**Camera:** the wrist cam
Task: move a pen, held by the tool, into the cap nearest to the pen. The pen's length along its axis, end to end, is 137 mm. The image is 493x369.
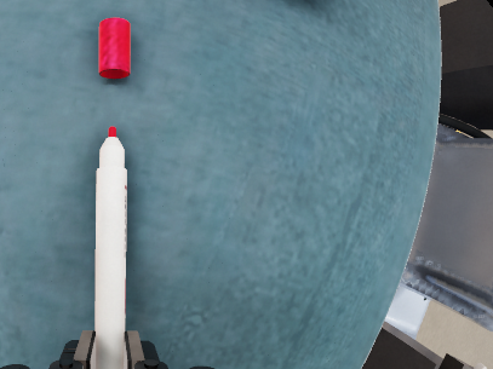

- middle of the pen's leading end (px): (112,127)
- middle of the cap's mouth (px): (114,74)
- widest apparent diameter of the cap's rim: 27 px
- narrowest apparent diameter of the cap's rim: 9 px
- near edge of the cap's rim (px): (114,69)
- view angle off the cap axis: 70°
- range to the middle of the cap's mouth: 17.9 cm
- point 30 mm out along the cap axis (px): (114,128)
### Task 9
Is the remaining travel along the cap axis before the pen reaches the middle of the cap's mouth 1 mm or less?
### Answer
no
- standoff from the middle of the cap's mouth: 28.6 mm
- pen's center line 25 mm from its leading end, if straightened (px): (112,174)
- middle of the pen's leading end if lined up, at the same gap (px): (114,126)
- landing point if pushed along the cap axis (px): (112,75)
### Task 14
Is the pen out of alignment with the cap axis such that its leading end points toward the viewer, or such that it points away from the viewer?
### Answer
away
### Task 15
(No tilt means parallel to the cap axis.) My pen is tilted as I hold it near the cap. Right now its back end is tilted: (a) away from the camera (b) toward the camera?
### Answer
b
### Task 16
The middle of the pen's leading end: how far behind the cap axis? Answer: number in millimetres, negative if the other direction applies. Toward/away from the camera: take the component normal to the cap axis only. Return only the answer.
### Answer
2.1
